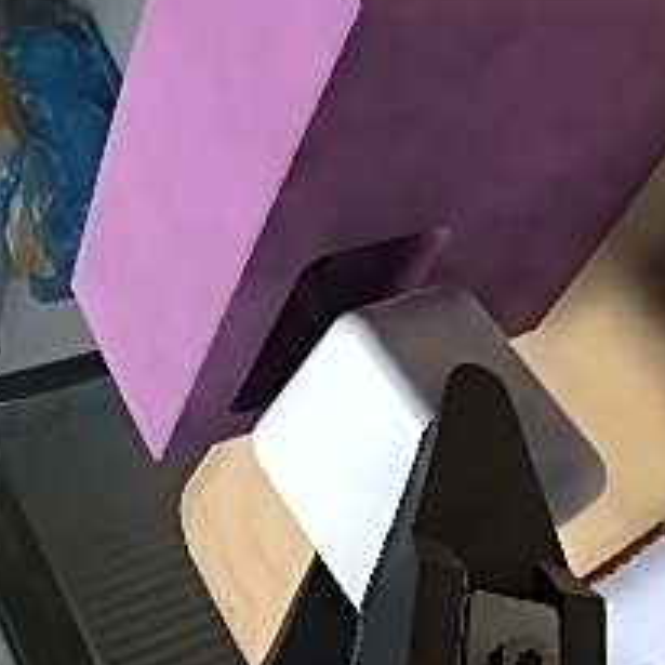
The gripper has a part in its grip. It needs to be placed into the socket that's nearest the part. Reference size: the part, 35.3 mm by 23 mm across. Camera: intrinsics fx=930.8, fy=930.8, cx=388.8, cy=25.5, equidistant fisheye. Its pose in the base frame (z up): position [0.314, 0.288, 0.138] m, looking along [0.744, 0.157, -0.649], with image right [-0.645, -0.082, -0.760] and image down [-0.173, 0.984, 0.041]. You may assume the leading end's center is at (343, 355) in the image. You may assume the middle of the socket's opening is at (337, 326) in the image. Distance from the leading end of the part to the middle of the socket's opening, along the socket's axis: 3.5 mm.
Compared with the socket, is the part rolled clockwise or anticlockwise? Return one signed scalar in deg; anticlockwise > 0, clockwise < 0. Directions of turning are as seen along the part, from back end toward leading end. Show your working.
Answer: Across its leading end, its midline runs from (285, 373) to (395, 337)
Matched to the socket, that would run from (282, 377) to (398, 333)
So it's rolled about 6° clockwise
=> -6

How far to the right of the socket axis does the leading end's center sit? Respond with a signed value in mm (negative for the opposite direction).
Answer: -1.5

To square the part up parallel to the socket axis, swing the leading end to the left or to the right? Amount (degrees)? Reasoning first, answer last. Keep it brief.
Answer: Leading end at (343, 355)
10 mm back along its center line: (383, 411)
If it were straight, that would be at (381, 410)
The difference has a component of 1.3 px to the right
At about 7.23 px/mm, that's 1.3 / 7.23 = 0.2 mm
Its back end leans asin(0.2 / 10) = 1° that way, so its leading end points to the left
=> right, 1°

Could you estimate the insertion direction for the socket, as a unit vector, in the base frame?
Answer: [0.88, -0.47, 0.00]

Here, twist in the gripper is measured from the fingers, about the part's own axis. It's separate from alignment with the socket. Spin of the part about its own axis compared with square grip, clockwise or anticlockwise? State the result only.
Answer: clockwise

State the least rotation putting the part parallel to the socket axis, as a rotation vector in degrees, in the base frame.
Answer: [1, 3, 2]

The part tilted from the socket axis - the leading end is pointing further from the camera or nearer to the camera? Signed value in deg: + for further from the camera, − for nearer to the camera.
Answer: -4

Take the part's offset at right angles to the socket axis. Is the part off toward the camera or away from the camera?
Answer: away from the camera

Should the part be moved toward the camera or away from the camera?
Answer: toward the camera

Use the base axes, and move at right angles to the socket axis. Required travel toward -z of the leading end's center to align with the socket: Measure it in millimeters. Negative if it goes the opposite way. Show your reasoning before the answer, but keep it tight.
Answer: Move to the right ≈ 1.5 mm, along [-0.28, -0.53, -0.80]
Move further from the camera ≈ -1.8 mm, along [0.37, 0.71, -0.60]
z: 1.5 × -0.8 + -1.8 × -0.6 = -0.1 mm
=> 0.1

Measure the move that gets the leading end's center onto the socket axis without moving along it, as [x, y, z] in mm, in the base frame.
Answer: [-1.1, -2.1, -0.1]
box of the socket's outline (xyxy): [225, 222, 458, 418]
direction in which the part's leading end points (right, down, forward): [-0.56, -0.64, 0.53]
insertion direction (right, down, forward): [-0.53, -0.61, 0.58]
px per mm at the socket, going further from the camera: 2.7
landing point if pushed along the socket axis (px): (331, 336)
